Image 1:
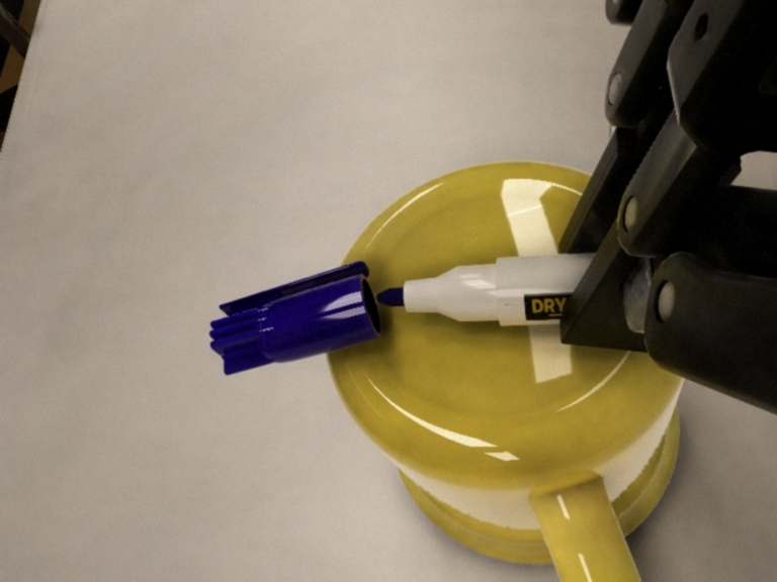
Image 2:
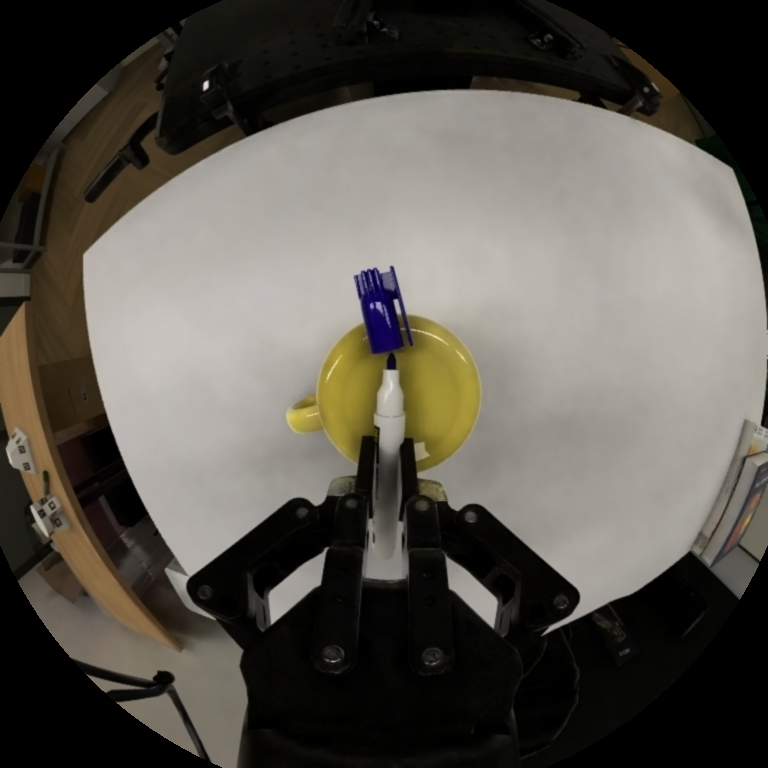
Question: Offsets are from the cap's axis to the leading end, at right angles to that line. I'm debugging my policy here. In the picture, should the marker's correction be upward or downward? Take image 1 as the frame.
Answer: Downward

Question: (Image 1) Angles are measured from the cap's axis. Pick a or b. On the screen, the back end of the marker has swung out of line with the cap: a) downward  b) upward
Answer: a

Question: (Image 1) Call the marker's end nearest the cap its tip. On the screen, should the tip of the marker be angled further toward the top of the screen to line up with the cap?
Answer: No

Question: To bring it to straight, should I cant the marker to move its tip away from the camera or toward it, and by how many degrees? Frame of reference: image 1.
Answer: Tip toward the camera, 7.5°

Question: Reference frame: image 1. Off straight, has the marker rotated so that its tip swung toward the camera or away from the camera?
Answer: Away from the camera
